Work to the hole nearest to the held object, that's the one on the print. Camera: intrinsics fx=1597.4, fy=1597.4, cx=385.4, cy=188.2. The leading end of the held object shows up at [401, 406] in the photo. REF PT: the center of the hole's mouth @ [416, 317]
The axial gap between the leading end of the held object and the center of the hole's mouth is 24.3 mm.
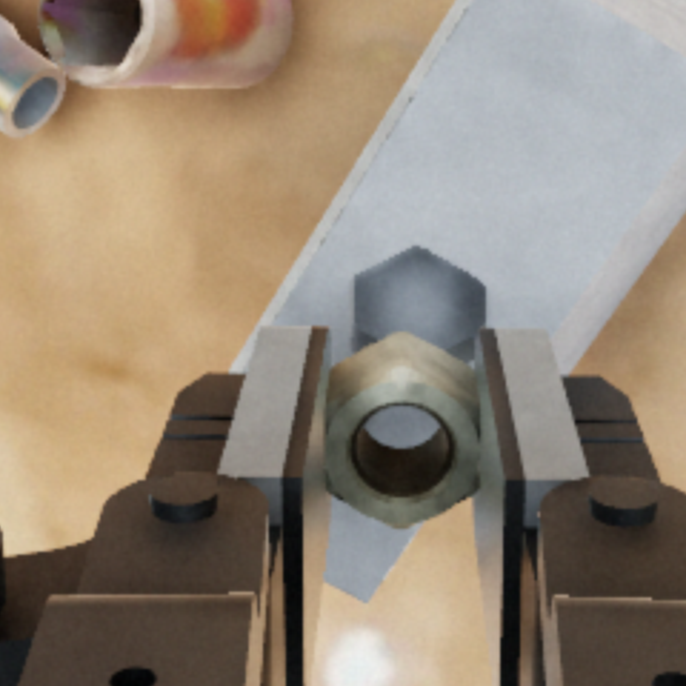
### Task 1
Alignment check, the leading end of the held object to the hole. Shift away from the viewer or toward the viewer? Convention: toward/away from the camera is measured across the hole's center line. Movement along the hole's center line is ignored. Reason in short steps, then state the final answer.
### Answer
Leading end at [401, 406], hole at [416, 317]
Gap along the axis ≈ 24.3 mm
Pushed straight in, it lands at [416, 304]
Its miss has a component of 12.7 px toward the viewer
Scale that way ≈ 7.89 px/mm
Offset = 12.7 / 7.89 = 1.6 mm
Answer: away
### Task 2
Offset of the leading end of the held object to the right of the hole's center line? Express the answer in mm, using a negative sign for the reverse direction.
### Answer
-0.2
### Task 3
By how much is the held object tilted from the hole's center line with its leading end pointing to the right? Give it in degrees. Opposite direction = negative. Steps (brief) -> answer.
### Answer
Leading end at [401, 406]
10 mm back along its center line: [402, 448]
If it were straight, that would be at [394, 457]
The difference has a component of 6.3 px to the right
At about 10.58 px/mm, that's 6.3 / 10.58 = 0.6 mm
Its back end leans asin(0.6 / 10) = 3° that way, so its leading end points to the left
Answer: -3
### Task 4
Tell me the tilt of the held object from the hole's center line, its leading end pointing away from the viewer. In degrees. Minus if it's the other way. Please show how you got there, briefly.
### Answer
If it were straight, the held object would be seen about 29° from end-on
It's seen about 23° from end-on
Its back end leans 29 - 23 = 6° toward the viewer, so its leading end points away from the viewer
Answer: 6
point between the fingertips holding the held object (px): [403, 447]
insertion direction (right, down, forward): [0.08, -0.35, 0.93]
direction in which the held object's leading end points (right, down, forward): [0.01, -0.27, 0.96]
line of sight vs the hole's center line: 26 degrees
